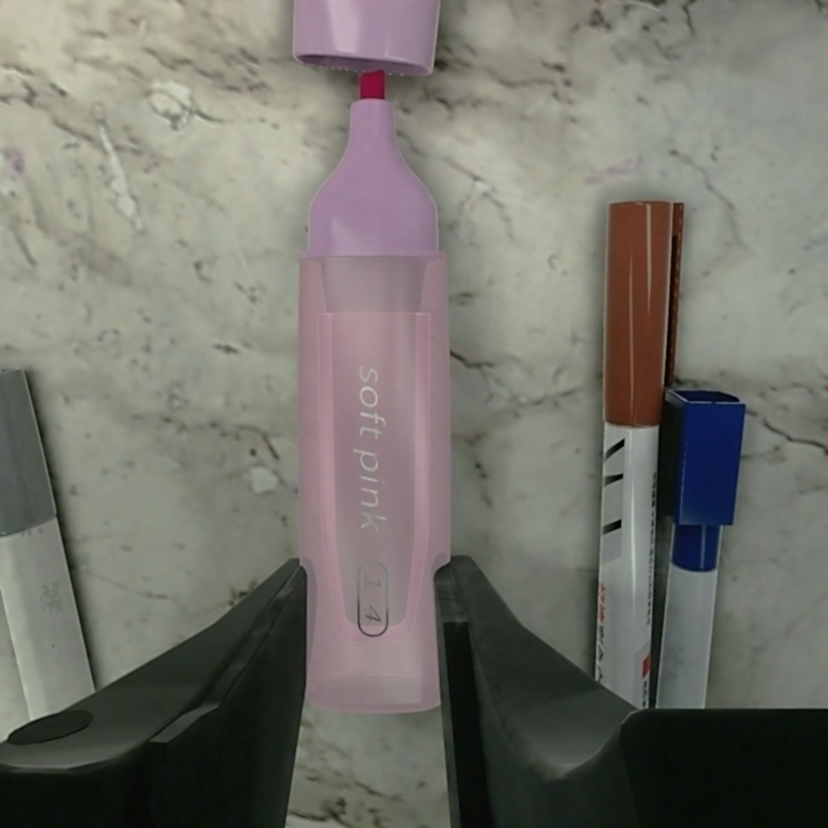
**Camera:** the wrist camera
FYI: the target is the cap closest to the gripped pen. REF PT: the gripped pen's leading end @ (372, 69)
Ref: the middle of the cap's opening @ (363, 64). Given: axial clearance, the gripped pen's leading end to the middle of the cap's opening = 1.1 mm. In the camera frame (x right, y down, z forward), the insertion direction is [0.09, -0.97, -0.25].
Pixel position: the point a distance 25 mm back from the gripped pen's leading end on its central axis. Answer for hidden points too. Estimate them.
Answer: (373, 222)
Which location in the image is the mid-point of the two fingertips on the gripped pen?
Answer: (374, 551)
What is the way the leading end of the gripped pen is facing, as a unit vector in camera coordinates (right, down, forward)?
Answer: [0.00, -1.00, -0.09]
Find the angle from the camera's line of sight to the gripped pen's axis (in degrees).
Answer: 72
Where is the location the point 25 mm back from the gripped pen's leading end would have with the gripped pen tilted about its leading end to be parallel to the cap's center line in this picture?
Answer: (361, 223)
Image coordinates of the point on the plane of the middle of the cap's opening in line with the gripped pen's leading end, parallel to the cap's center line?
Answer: (373, 62)
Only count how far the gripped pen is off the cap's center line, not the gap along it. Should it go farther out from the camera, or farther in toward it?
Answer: Farther out from the camera, 4.0 mm.
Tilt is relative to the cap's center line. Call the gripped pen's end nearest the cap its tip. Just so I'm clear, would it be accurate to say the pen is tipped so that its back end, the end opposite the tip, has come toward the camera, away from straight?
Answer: Yes
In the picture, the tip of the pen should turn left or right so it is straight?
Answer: right
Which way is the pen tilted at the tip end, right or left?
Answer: Left
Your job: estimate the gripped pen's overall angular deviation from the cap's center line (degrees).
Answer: 11
